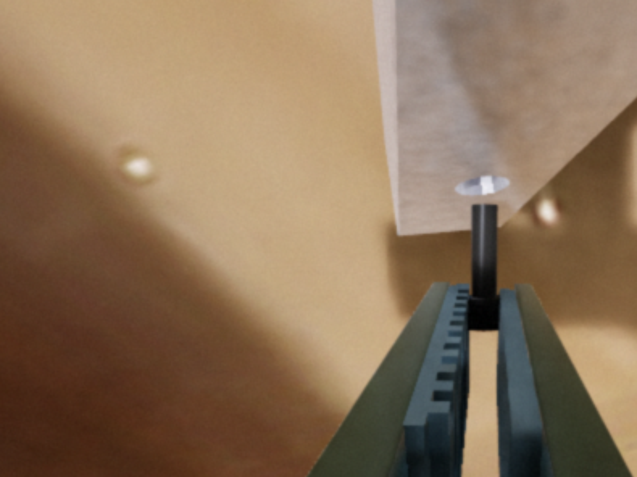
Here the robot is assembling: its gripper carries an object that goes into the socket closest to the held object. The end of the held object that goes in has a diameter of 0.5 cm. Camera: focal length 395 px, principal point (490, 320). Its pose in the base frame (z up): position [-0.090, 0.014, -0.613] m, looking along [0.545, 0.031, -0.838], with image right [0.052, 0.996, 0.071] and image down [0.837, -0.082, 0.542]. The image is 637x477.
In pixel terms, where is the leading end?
(484, 205)

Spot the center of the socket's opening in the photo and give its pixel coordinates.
(482, 186)

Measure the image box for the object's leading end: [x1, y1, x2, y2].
[471, 203, 497, 207]

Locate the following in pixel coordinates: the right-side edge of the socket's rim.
(509, 182)

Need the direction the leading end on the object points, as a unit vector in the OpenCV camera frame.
[0.00, -0.99, -0.16]

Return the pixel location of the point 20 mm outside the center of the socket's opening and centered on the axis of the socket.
(497, 297)

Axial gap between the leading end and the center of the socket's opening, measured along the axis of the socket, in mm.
2.8 mm

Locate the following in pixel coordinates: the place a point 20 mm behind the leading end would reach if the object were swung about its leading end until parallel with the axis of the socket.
(498, 312)

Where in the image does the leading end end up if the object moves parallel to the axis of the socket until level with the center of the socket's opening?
(482, 190)

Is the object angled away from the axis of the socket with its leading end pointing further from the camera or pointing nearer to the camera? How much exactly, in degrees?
nearer, 8°

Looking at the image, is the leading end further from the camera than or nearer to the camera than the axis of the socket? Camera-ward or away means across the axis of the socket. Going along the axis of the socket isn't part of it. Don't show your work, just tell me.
further

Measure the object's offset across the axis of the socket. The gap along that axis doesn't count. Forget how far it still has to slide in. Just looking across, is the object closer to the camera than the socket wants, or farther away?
farther away

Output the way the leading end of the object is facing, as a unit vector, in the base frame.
[-0.91, 0.08, -0.40]

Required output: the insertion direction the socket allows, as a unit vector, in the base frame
[-0.85, -0.05, -0.52]

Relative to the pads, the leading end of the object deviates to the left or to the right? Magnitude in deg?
left, 1°

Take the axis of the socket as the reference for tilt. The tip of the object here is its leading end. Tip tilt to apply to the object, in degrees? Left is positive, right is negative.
+8°

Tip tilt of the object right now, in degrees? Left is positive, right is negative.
-8°
